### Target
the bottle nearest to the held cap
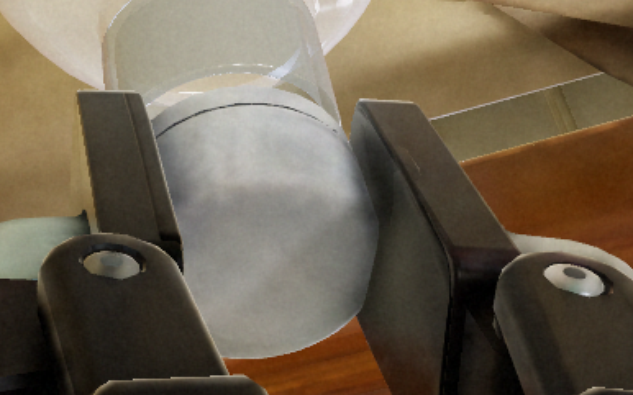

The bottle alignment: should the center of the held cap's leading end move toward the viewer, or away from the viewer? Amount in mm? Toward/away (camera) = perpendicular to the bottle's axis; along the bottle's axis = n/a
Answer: 1.0 mm toward
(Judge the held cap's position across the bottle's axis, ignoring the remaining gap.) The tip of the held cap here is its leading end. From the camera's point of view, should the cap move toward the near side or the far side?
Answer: Toward the near side.
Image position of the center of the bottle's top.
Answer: (226, 145)
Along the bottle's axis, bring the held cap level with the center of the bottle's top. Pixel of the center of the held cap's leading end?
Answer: (229, 151)
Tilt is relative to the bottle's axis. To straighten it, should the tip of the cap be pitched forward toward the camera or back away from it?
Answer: The tip should be pitched forward toward the camera.
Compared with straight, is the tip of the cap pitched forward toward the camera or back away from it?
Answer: The tip is pitched back away from the camera.
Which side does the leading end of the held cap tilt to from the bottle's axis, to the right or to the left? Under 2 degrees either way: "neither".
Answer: Left
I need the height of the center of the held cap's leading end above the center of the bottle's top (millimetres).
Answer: 4.3
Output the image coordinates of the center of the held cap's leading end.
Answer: (235, 180)
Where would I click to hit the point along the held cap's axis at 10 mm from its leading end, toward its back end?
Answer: (250, 239)
